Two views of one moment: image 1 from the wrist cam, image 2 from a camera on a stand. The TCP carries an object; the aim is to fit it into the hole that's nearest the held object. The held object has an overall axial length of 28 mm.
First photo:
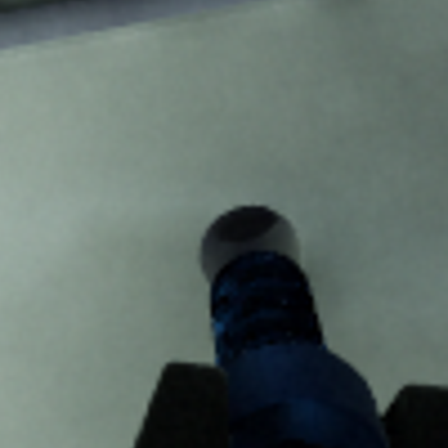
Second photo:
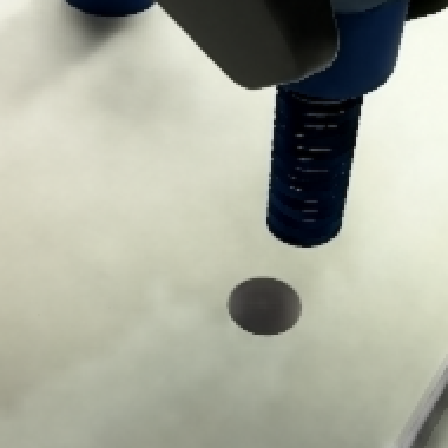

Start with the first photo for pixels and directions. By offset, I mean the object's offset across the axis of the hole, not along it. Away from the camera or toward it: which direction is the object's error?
Toward the camera.
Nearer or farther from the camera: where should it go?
farther
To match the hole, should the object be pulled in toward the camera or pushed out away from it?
Pushed out
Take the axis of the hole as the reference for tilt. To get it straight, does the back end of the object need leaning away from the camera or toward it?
Toward the camera
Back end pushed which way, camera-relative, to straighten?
Toward the camera.
